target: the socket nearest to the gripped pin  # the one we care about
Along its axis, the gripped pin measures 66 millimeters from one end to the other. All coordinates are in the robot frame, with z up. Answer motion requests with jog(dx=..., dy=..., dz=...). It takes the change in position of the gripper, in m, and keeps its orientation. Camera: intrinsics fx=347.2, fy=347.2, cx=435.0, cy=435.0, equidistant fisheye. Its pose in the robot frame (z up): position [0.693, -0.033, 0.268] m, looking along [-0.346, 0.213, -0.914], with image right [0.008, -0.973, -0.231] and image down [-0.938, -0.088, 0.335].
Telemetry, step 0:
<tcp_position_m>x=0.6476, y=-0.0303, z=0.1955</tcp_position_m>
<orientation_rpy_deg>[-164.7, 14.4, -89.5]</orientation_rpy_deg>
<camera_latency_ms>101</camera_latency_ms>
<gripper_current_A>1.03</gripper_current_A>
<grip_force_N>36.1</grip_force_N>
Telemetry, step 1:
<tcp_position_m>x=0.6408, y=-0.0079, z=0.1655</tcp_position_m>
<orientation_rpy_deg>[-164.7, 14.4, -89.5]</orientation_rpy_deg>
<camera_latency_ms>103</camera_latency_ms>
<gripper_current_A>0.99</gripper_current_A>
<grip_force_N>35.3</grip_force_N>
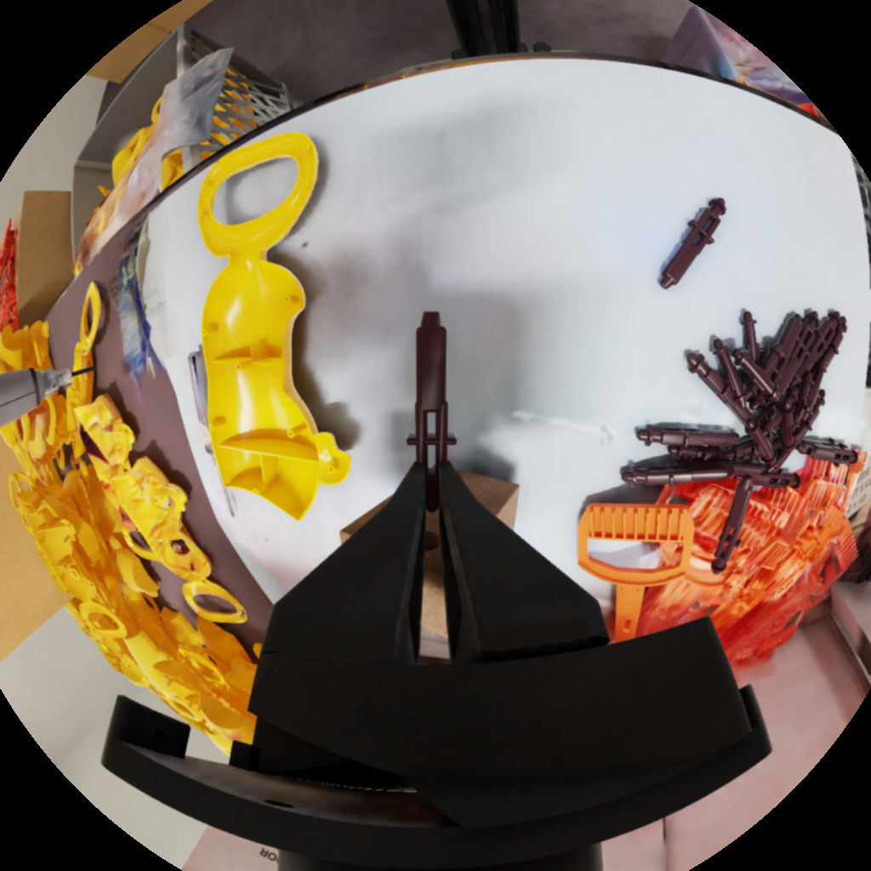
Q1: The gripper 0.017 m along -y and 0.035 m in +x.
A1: jog(dx=0.0350, dy=-0.0170, dz=0.0000)
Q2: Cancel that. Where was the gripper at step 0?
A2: x=0.6476, y=-0.0303, z=0.1955
